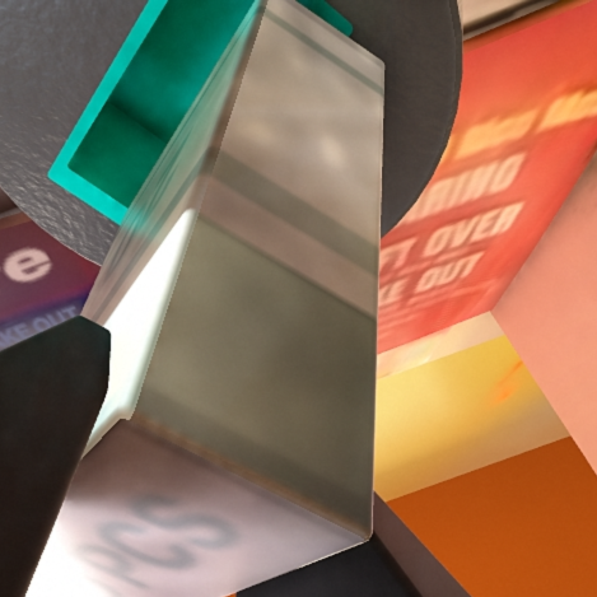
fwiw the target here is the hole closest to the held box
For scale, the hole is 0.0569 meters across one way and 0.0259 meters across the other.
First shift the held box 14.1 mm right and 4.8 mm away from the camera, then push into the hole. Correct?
Not yet. That move goes the wrong way. Swing the held box's rear end 4° away from the camera, pivoting on its leading end. Turn it 5° clockwise, as seen from its rear end. Shift the held box 14.1 mm left and 4.8 mm away from the camera. Then slide it straight in.
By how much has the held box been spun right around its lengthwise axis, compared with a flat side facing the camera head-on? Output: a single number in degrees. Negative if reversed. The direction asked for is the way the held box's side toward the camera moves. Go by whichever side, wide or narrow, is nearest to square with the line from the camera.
18
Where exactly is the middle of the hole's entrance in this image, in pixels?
(173, 115)
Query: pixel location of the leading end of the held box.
(235, 150)
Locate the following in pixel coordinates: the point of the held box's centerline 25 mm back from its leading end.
(212, 230)
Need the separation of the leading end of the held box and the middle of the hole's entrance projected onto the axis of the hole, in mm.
9.5
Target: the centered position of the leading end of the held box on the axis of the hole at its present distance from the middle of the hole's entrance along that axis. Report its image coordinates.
(161, 142)
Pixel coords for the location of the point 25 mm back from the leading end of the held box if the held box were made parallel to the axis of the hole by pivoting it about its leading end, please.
(206, 236)
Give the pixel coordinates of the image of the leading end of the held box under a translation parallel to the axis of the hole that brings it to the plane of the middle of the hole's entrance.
(245, 123)
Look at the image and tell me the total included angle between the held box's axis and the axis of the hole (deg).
4
